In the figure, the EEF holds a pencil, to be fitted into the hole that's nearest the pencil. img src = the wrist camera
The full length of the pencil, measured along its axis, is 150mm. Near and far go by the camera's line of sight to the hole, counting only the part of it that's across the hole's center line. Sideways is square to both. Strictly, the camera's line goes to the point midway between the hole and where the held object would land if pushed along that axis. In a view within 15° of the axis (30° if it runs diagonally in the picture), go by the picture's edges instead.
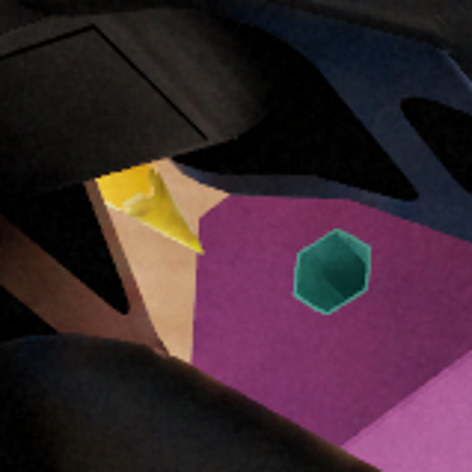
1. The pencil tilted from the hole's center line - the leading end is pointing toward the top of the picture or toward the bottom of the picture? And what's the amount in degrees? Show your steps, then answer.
Leading end at [202, 252]
10 mm back along its center line: [159, 210]
If it were straight, that would be at [160, 213]
The difference has a component of 1.1 px toward the top of the picture
At about 8.6 px/mm, that's 1.1 / 8.6 = 0.1 mm
Its rear end leans asin(0.1 / 10) = 1° that way, so its leading end points toward the bottom of the picture
Final answer: down, 1 deg

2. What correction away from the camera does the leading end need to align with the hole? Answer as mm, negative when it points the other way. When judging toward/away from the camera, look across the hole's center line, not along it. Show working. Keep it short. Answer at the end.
Leading end at [202, 252], hole at [331, 271]
Gap along the axis ≈ 15.8 mm
Pushed straight in, it lands at [263, 309]
Its miss has a component of 24.3 px further from the camera
Scale that way ≈ 6.71 px/mm
Offset = 24.3 / 6.71 = 3.6 mm
Final answer: -3.6

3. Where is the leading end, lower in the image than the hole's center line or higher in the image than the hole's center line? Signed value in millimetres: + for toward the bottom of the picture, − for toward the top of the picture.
9.4
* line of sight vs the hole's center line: 37 deg
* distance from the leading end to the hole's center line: 10.0 mm
